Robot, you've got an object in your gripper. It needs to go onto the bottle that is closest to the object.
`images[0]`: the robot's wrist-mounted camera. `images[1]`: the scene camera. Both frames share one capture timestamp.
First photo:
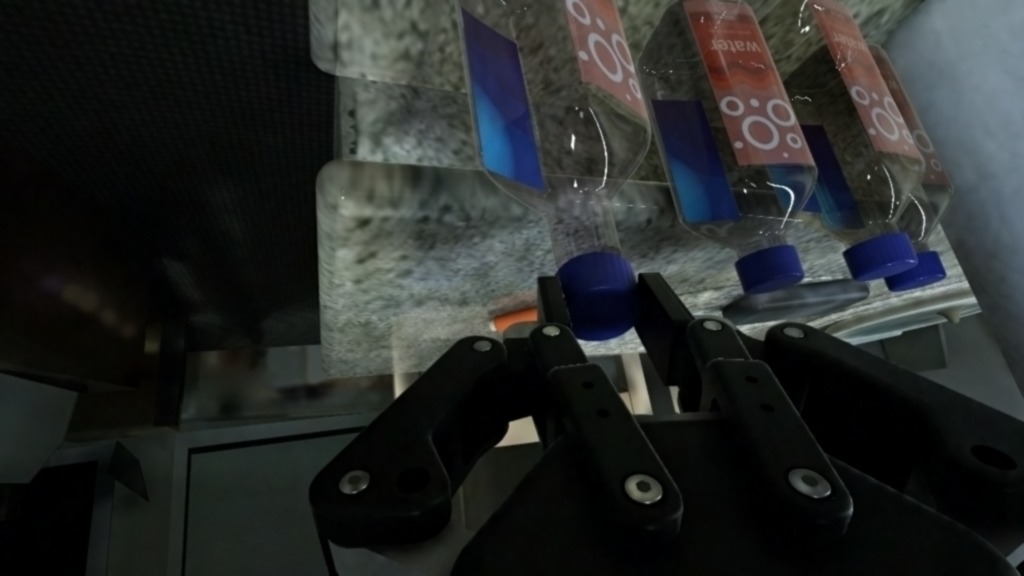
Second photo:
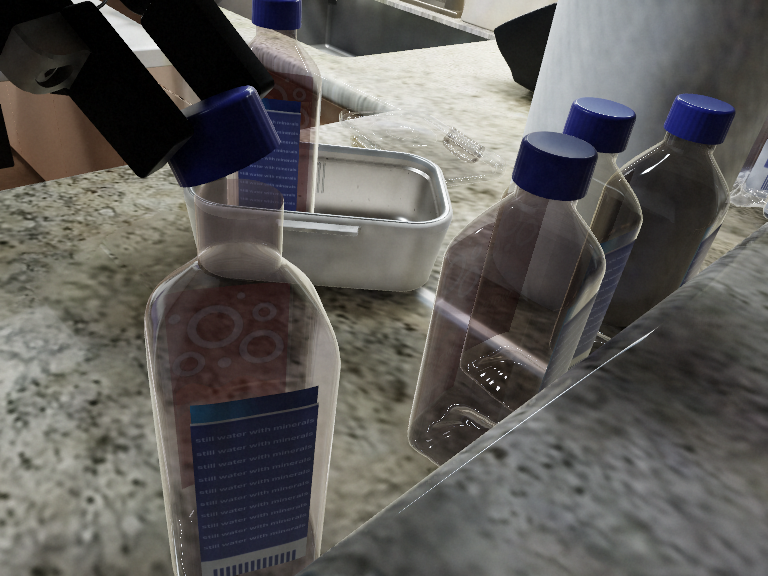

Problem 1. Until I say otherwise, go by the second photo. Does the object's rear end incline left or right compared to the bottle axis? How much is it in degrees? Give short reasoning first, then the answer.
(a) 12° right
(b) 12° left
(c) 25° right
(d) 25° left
Leading end at (230, 162)
10 mm back along its center line: (213, 128)
If it were straight, that would be at (229, 128)
The difference has a component of 15.9 px left
At about 3.77 px/mm, that's 15.9 / 3.77 = 4.2 mm
Its rear end leans asin(4.2 / 10) = 25° that way, so its leading end points right
Answer: d

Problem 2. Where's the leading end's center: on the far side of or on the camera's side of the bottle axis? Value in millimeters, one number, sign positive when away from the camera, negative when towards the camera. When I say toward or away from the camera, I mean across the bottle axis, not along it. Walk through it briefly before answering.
The second photo: leading end at (230, 162), bottle at (239, 198)
The first photo: leading end at (593, 283), bottle at (588, 259)
Let g be the gap along the axis, d the offset away from the second photo's camera, and s the offset to the right in the second photo
s ≈ -2.4 mm
In the second photo it looks 10.0 mm out along the axis: 0.89 g + 0.46 d = 10.0
In the first photo it looks 0.0 mm across the axis (right is positive): 0.91 d + 0.42 s = 0.0
Solving: g = 10.7 mm, d = 1.1 mm
Answer: 1.1

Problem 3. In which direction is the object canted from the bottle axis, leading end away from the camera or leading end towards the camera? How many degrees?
towards, 13°

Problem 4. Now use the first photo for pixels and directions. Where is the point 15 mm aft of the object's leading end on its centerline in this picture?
(599, 312)

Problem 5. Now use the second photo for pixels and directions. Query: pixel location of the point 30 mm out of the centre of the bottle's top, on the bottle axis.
(238, 96)

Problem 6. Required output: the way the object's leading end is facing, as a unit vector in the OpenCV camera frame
[0.34, 0.83, 0.44]

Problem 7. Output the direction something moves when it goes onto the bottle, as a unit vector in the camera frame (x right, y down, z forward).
[-0.12, 0.82, 0.57]

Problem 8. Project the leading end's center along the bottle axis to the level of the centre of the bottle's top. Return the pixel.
(230, 196)

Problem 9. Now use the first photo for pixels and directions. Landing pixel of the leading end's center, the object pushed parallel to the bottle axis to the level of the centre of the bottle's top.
(587, 257)
